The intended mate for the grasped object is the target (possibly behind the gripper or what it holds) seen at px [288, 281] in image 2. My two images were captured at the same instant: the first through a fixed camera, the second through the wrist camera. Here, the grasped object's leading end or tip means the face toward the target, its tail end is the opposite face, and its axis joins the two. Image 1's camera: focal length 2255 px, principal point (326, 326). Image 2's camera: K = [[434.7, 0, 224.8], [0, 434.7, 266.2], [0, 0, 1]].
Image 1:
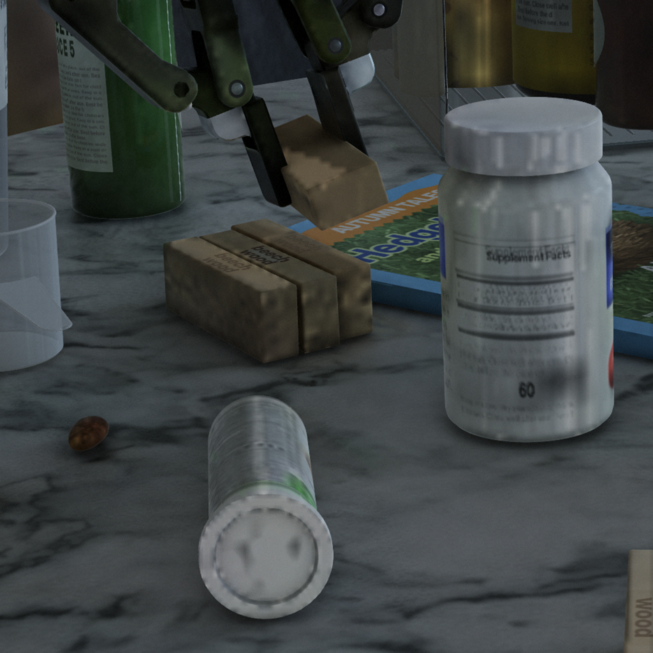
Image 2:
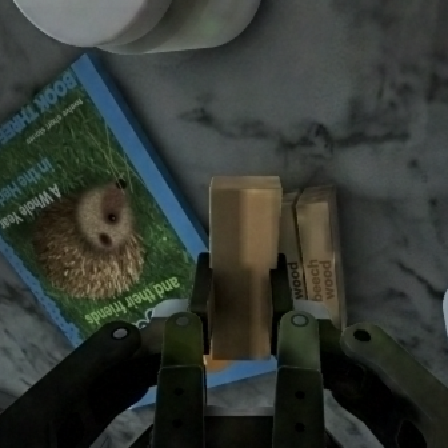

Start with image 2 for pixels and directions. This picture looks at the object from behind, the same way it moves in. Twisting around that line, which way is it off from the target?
Clockwise.
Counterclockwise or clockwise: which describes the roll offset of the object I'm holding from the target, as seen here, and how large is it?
Clockwise, 13°.
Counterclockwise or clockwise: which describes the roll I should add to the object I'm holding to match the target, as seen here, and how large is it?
Counterclockwise, 13°.
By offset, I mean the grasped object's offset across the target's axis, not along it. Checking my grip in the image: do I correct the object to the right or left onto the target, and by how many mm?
Right, 21.3 mm
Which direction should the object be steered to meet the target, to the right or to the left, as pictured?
It should be steered to the right.
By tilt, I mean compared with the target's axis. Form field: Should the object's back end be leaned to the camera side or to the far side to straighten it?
The back end should be leaned 5° to the far side.
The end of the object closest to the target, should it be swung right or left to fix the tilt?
It should be swung right.
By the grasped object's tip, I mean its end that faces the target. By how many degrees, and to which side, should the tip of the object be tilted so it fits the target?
14° to the right
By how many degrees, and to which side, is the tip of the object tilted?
14° to the left
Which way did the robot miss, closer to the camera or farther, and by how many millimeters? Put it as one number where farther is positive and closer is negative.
-13.5 mm
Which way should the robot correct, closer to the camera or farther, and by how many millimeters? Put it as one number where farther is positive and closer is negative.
+13.5 mm
